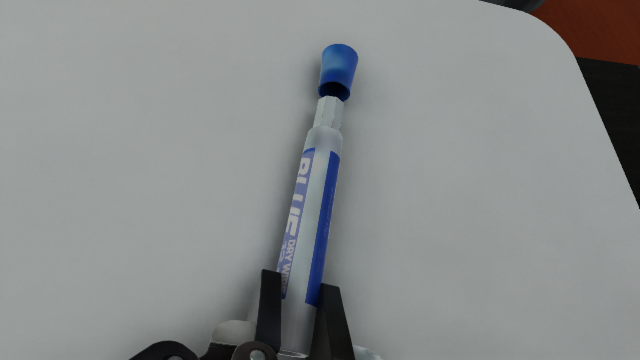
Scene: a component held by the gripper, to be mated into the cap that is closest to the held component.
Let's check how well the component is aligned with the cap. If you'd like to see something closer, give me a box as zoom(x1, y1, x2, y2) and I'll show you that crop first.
zoom(280, 70, 430, 220)
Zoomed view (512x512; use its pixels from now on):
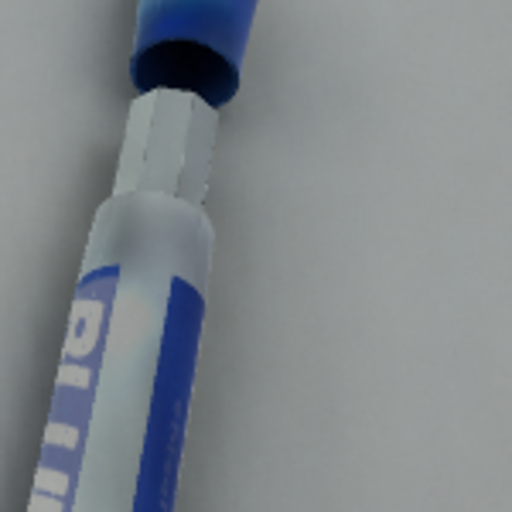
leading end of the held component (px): (174,118)
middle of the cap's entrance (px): (184,76)
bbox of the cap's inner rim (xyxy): [134, 40, 234, 110]
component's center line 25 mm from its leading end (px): (146,265)
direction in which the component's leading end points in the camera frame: [0.16, -0.86, 0.49]
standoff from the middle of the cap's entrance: 7.9 mm
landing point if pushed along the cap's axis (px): (181,76)
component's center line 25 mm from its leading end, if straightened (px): (148,265)
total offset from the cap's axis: 0.4 mm
